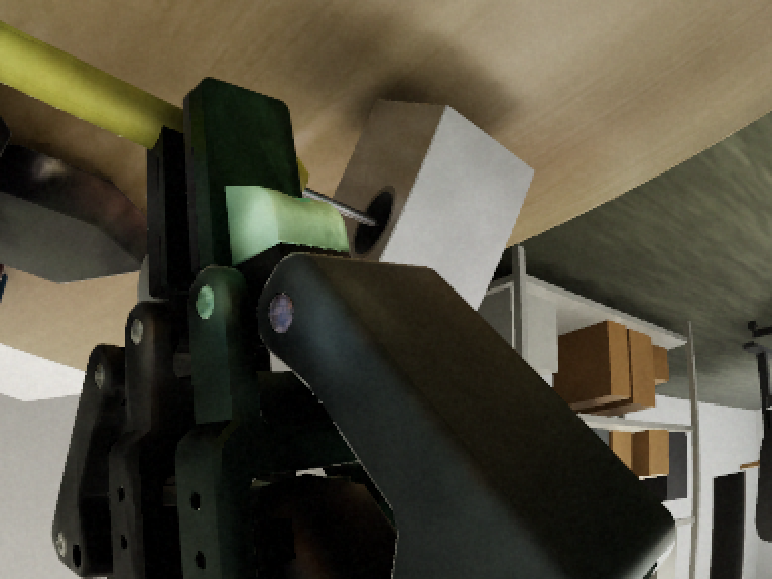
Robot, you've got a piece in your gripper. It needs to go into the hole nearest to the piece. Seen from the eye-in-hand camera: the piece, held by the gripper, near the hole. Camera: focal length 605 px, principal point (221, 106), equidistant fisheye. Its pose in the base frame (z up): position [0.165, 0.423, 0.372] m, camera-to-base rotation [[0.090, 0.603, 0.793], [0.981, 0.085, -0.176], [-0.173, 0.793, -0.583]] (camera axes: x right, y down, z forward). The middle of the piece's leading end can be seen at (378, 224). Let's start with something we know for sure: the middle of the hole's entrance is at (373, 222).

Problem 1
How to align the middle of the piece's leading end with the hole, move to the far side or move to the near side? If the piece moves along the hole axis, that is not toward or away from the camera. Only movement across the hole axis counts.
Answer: Far side
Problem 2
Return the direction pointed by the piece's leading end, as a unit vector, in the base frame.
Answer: [0.64, 0.76, -0.06]
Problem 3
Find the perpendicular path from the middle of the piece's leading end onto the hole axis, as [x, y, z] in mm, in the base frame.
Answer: [1.7, -1.4, -1.3]
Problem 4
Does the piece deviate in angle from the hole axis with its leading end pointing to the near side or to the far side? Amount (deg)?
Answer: 3 degrees to the far side
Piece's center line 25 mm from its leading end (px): (308, 193)
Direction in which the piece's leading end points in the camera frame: [0.82, 0.41, 0.41]
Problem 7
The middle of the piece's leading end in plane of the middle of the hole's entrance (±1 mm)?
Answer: Yes
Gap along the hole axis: 0.1 mm
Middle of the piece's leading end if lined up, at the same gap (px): (372, 222)
